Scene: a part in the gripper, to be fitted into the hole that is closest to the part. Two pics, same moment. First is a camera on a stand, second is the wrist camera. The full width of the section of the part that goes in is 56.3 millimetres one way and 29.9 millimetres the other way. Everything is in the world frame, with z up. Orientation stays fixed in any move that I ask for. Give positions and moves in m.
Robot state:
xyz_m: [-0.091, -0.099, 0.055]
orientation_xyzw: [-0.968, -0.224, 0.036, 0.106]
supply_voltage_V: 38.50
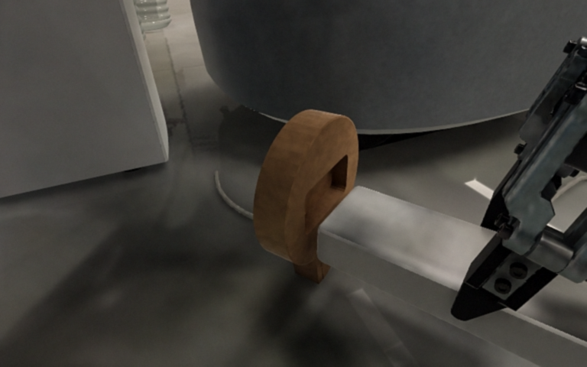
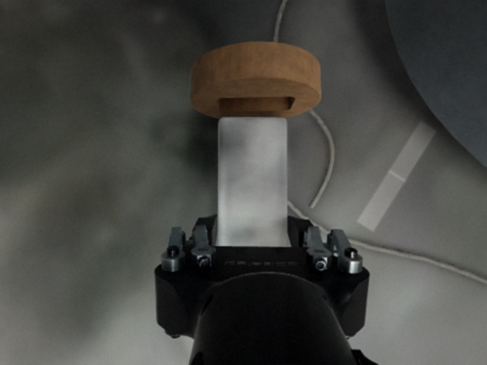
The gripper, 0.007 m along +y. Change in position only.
[0.000, 0.007, 0.000]
